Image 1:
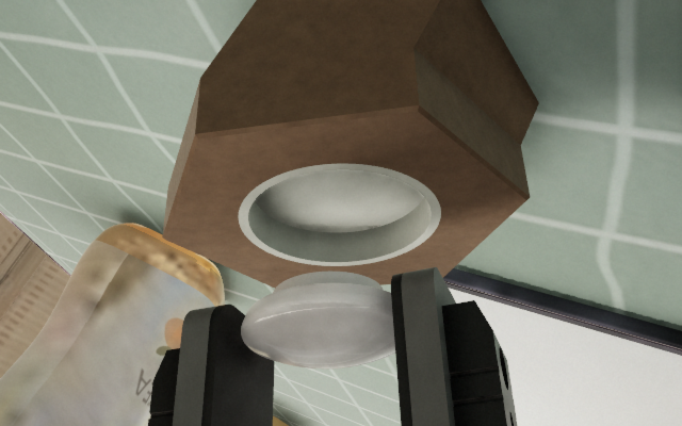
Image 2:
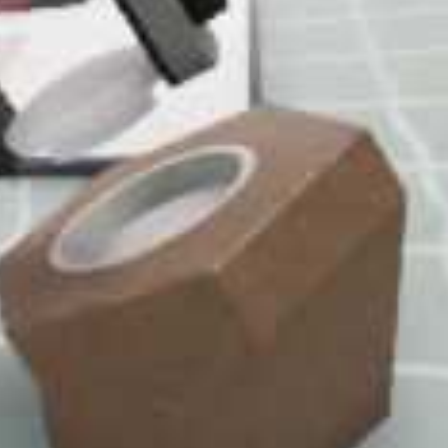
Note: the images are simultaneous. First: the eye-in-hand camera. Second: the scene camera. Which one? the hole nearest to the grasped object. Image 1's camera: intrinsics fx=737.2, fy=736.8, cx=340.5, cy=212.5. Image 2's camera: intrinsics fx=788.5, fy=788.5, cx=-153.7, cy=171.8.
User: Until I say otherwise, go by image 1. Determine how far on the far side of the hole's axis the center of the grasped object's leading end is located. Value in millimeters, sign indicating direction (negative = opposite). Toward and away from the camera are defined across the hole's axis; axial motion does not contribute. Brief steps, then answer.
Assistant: Image 1: leading end at (328, 295), hole at (339, 220)
Image 2: leading end at (103, 130), hole at (145, 206)
Let g be the gap along the axis, d the offset away from image 1's camera, and s the offset to the right in image 1
s ≈ -2.3 mm
In image 1 it looks 12.9 mm out along the axis: 0.86 g + 0.5 d = 12.9
In image 2 it looks 0.9 mm across the axis (right is positive): 0.58 d - 0.82 s = 0.9
Solving: g = 16.0 mm, d = -1.7 mm
So: -1.7
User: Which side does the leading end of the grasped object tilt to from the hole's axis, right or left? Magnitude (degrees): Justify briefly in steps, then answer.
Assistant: Leading end at (328, 295)
10 mm back along its center line: (329, 350)
If it were straight, that would be at (329, 350)
The difference has a component of 0.5 px right
At about 6.0 px/mm, that's 0.5 / 6.0 = 0.1 mm
Its rear end leans asin(0.1 / 10) = 1° that way, so its leading end points left
So: 1° left
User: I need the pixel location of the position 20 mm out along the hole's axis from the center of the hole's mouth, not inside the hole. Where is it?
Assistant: (342, 320)
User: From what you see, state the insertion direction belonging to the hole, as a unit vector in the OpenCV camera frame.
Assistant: [-0.02, -0.86, 0.51]
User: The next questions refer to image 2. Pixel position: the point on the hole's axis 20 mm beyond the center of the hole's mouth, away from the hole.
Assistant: (84, 109)
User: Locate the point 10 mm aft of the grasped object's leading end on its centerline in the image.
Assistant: (71, 80)
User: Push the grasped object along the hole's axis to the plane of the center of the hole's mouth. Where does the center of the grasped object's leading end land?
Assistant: (153, 207)
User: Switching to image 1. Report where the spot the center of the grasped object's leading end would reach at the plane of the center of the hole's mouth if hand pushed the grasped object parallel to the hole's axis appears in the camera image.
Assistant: (327, 216)
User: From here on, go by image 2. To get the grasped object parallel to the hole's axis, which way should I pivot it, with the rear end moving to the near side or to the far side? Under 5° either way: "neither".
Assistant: neither
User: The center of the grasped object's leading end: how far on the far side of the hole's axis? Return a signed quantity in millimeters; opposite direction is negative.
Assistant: -2.7
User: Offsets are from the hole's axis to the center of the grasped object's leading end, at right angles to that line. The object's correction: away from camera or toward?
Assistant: Away from the camera.
